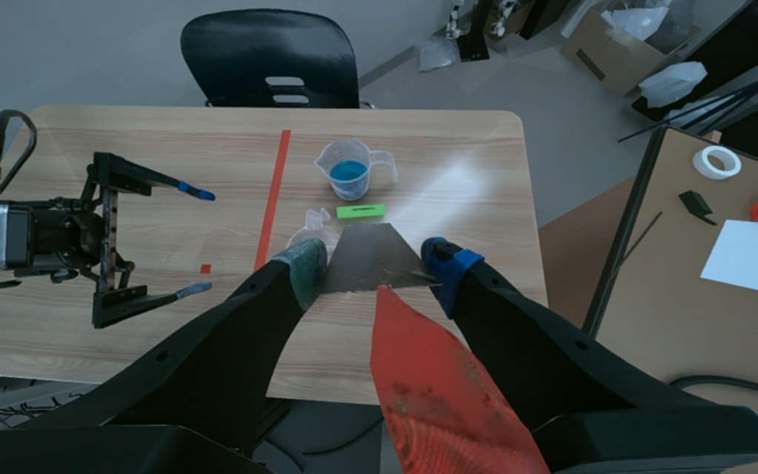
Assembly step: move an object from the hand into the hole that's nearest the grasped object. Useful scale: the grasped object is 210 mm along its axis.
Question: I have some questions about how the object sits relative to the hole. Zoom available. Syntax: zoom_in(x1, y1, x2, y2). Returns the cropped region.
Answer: zoom_in(310, 180, 410, 280)
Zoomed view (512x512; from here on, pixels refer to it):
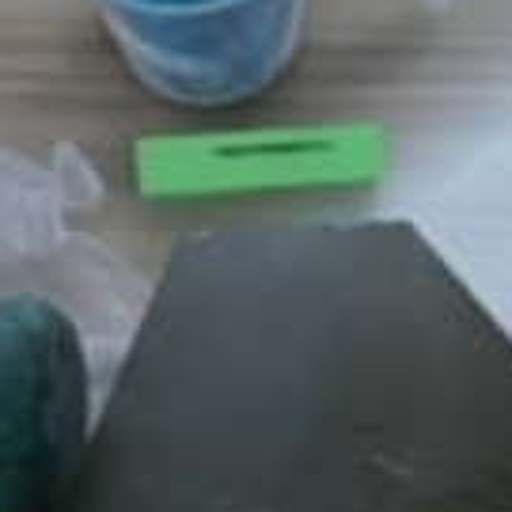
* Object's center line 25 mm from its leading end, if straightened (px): (295, 238)
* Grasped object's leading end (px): (294, 228)
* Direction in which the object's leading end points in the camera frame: [-0.10, -0.19, 0.98]
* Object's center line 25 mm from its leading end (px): (301, 249)

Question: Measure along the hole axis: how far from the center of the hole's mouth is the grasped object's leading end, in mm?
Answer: Can't tell exactly from nearly end-on: roughly 209 to 254 mm. A side view would help.

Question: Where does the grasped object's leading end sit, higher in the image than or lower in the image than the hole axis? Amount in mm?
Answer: 15 mm lower
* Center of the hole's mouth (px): (273, 148)
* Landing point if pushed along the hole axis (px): (290, 188)

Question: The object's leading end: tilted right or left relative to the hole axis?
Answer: Left

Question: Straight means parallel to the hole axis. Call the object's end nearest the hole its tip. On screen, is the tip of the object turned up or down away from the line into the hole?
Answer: up

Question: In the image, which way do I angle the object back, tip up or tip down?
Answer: Tip down
